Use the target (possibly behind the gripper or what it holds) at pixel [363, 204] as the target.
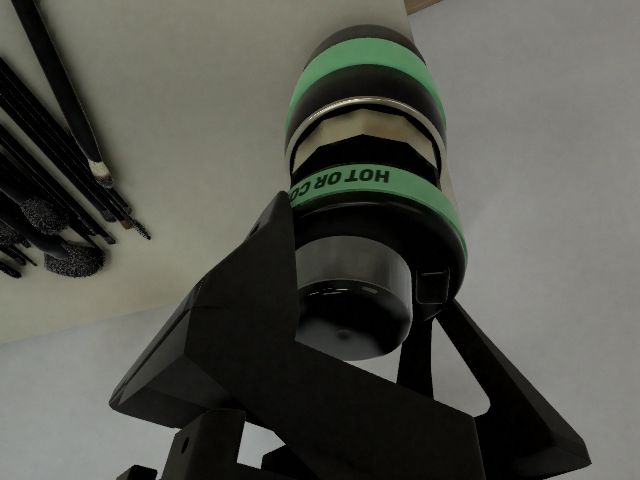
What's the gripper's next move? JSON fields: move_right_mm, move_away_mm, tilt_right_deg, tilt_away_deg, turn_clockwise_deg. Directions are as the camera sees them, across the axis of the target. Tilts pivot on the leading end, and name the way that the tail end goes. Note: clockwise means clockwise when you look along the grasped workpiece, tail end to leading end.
{"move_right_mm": 0.7, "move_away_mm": -3.8, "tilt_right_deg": 0, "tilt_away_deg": 0, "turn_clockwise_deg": 0}
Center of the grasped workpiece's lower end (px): [362, 236]
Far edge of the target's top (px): [363, 257]
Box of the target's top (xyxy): [287, 135, 443, 256]
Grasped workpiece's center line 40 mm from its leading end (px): [361, 318]
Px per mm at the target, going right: 2.4
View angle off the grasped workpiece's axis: 44 degrees
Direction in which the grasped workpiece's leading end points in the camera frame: [0.08, -0.70, 0.71]
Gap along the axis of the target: 15.8 mm
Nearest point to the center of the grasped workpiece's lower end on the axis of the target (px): [364, 229]
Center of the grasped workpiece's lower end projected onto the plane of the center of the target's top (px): [362, 211]
